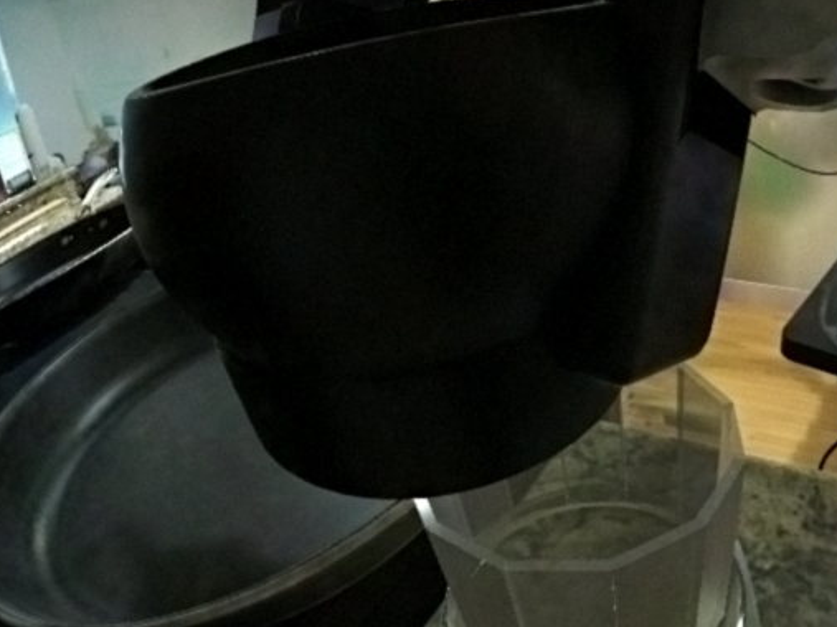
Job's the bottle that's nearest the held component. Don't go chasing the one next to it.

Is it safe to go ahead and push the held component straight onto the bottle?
No. Tilt the held component's rear end 2° left and 4° to the far side, pivoting on its leading end. Move the held component 14 mm right and 9 mm to the near side. Then guide it straight on.

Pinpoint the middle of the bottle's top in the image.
(571, 435)

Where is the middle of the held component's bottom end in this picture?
(435, 352)

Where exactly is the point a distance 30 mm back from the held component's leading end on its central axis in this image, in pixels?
(386, 108)

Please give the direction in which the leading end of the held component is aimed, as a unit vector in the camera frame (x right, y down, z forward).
[0.08, 0.77, 0.64]

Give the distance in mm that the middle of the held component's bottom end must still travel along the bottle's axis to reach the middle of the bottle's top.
10 mm

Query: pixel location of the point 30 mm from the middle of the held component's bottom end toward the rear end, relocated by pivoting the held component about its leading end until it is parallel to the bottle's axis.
(375, 107)

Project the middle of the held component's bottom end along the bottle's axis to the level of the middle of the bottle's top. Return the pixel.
(453, 417)

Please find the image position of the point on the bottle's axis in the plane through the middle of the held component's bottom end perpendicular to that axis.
(561, 365)
